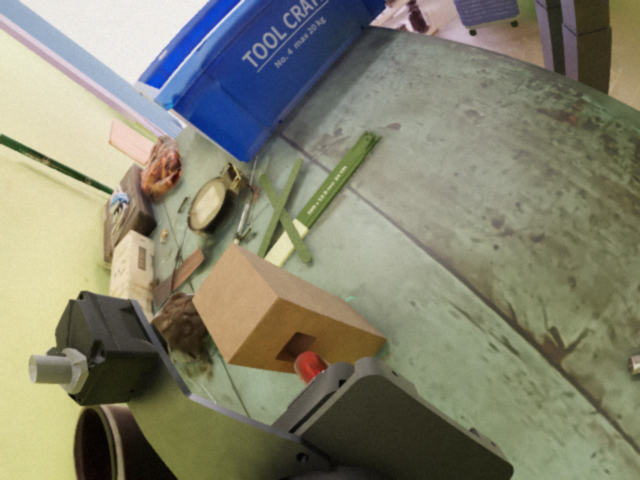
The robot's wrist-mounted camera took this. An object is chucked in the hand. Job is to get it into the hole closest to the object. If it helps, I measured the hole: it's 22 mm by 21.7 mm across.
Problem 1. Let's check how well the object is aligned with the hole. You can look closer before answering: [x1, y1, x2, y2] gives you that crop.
[250, 300, 350, 400]
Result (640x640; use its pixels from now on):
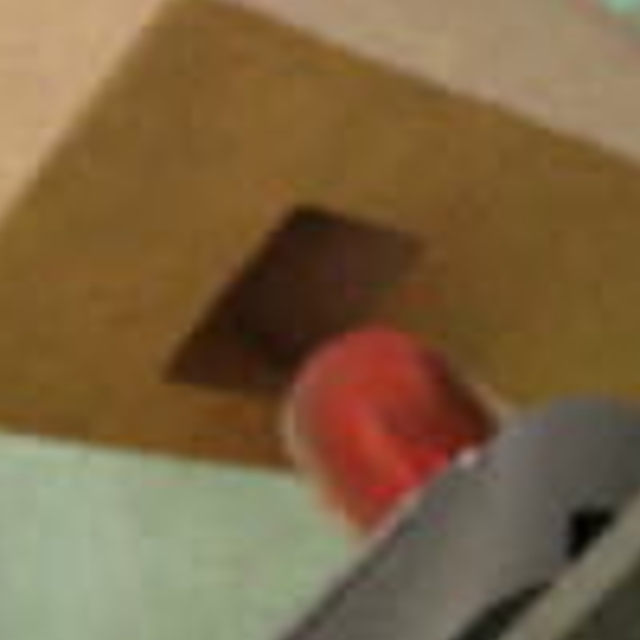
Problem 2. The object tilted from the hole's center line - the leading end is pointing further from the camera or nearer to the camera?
Nearer
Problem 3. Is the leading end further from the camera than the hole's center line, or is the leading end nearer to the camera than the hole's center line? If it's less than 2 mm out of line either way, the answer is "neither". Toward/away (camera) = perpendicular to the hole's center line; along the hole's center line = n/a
Further
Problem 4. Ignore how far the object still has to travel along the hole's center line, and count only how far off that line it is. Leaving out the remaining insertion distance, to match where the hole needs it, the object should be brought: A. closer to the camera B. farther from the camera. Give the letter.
A
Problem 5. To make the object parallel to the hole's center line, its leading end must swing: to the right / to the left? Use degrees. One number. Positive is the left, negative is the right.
-1
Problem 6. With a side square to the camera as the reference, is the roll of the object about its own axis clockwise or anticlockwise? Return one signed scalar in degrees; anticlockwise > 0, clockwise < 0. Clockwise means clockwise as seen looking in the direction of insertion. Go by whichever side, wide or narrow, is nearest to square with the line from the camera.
10
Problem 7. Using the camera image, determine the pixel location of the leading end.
(341, 367)
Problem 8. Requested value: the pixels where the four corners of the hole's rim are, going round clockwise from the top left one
(296, 201), (430, 239), (295, 403), (153, 378)
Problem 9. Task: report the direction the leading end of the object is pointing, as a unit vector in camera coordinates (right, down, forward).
[-0.63, -0.55, 0.55]
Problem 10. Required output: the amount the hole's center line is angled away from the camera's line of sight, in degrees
59°
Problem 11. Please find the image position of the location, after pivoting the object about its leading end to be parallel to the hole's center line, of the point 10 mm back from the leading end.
(402, 438)
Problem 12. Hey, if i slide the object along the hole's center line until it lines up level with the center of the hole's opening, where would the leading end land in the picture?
(315, 337)
